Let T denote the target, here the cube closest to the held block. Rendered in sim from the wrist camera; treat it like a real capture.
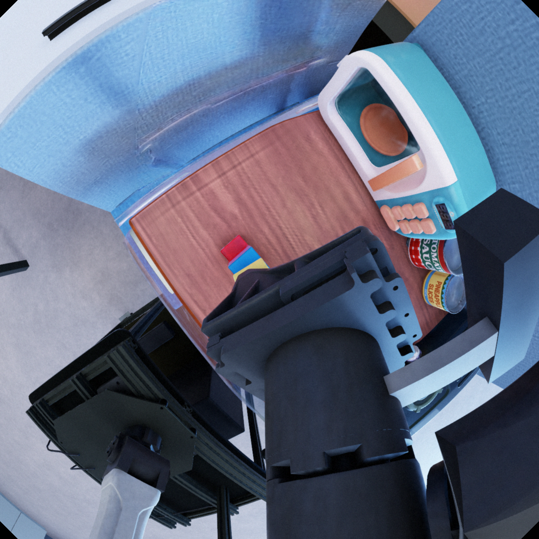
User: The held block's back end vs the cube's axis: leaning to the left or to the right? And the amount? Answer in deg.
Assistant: Hard to tell from this view: probably between 21° left and 24° right. I'd look again from closer, or from another side.

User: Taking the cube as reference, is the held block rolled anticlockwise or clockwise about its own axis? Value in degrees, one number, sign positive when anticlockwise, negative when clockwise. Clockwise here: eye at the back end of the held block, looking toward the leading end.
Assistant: -8

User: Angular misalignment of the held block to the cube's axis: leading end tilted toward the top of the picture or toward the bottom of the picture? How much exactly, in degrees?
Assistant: Unclear from this view: probably between 35° up and 10° down. I'd look again from closer, or from another side.

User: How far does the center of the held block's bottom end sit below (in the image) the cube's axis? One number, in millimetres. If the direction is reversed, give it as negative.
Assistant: 8

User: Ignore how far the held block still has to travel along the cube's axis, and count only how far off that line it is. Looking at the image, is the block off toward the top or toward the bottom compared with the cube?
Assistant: It's off toward the bottom of the image.

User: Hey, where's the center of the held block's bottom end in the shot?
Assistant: [255, 279]

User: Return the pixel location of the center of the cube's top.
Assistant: [249, 268]

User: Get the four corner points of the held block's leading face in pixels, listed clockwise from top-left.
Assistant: [232, 274], [260, 256], [277, 283], [250, 300]

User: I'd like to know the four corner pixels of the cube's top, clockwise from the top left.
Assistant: [227, 267], [251, 246], [272, 270], [248, 290]

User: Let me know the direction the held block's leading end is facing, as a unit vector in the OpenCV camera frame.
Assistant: [-0.27, -0.38, 0.89]

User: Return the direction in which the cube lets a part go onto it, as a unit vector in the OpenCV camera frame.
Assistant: [-0.15, -0.14, 0.98]

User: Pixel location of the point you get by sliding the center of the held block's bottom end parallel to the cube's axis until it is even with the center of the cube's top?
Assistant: [254, 277]

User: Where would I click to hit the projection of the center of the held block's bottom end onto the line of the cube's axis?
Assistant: [250, 270]

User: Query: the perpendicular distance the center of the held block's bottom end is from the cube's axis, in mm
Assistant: 9 mm

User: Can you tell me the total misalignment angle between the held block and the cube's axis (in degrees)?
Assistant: 16°
